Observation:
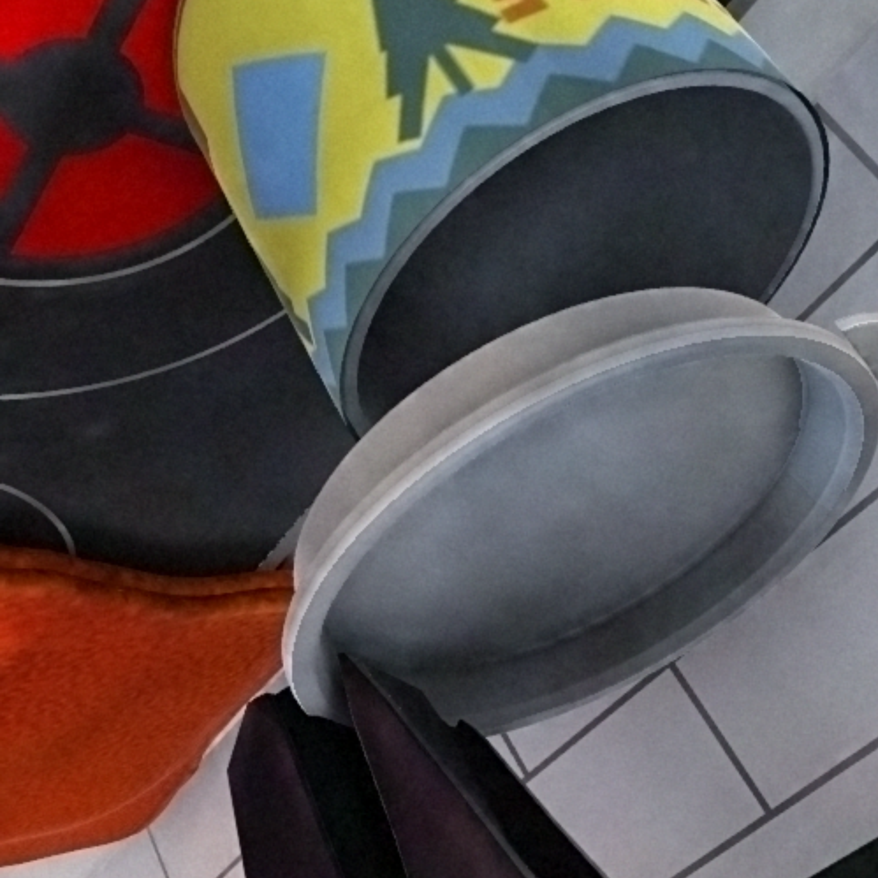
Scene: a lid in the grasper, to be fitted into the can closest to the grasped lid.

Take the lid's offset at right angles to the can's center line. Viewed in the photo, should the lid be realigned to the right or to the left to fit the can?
Right
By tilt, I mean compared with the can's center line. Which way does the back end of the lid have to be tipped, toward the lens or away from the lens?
Away from the lens
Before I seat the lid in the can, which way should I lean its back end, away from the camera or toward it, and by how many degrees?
Away from the camera, by 6.7 degrees.
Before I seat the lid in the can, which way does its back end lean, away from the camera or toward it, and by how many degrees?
Toward the camera, by 6.7 degrees.
